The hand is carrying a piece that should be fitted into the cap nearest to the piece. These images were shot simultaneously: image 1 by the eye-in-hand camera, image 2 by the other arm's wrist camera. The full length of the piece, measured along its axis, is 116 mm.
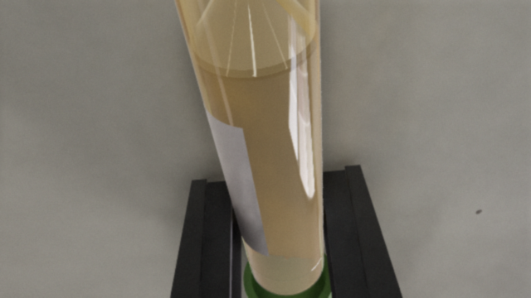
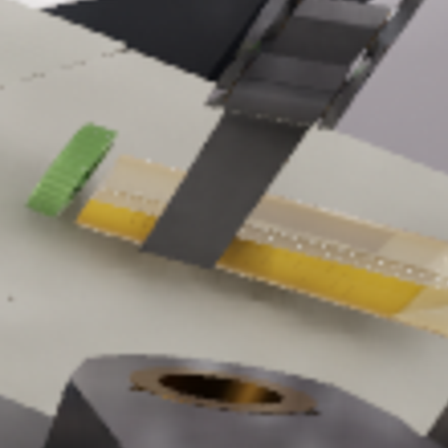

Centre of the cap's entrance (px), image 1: [288, 275]
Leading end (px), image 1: [286, 260]
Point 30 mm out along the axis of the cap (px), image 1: [283, 229]
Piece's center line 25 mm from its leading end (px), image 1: [281, 225]
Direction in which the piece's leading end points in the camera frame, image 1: [0.11, 0.65, 0.75]
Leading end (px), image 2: [97, 189]
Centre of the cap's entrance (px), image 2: [86, 176]
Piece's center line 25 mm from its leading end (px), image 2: [171, 210]
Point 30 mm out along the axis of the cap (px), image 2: [170, 207]
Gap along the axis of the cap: 5.9 mm
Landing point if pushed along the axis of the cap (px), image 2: [81, 183]
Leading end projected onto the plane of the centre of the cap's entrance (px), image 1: [287, 268]
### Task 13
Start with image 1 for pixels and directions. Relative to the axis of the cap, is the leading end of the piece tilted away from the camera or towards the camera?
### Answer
Away
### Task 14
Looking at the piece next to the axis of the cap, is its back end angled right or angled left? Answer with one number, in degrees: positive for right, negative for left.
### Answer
-1
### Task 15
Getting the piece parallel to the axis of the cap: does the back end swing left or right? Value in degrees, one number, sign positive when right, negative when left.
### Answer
1
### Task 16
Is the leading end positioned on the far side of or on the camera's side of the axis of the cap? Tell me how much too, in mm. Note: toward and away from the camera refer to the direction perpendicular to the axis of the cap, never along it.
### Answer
2.8 mm to the far side
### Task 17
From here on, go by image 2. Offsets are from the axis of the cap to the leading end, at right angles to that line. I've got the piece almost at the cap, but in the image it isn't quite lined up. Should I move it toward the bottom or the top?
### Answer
top
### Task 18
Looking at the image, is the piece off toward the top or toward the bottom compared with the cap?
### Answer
It's off toward the bottom of the image.
